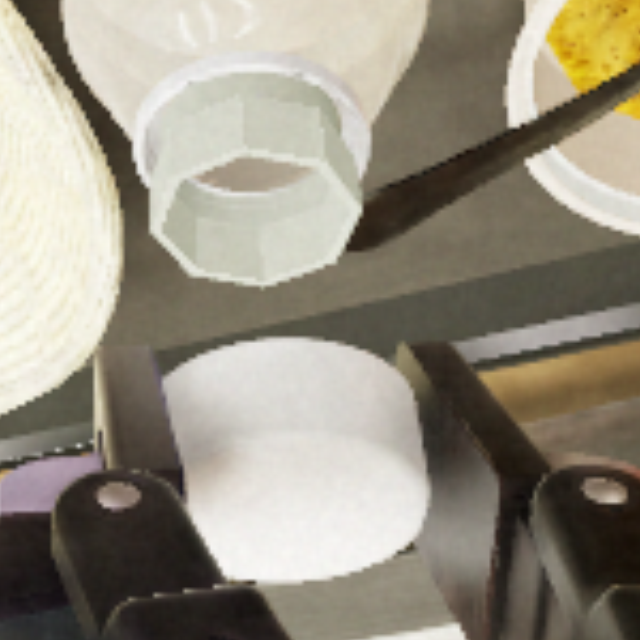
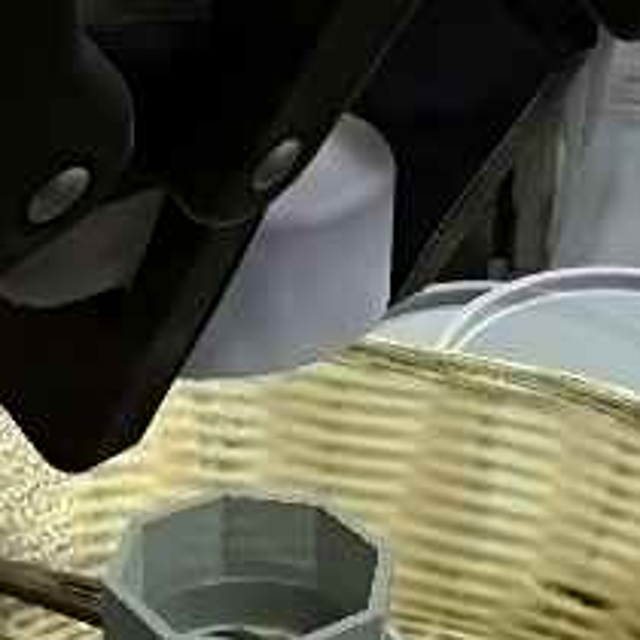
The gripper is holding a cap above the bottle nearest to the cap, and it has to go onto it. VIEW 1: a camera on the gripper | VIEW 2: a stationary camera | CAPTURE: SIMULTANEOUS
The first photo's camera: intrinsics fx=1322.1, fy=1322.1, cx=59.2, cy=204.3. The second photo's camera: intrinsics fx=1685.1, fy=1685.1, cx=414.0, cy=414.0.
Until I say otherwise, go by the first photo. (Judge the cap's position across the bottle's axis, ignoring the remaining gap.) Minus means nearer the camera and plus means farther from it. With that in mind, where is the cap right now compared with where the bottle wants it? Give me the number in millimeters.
+5.6 mm

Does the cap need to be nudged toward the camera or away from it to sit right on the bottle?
Toward it

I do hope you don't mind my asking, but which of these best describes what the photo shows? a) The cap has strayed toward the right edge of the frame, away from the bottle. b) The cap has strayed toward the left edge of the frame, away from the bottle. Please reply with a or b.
a

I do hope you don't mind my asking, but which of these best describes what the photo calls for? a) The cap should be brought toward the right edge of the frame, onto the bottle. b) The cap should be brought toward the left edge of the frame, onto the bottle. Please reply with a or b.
b

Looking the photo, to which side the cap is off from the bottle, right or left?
Right
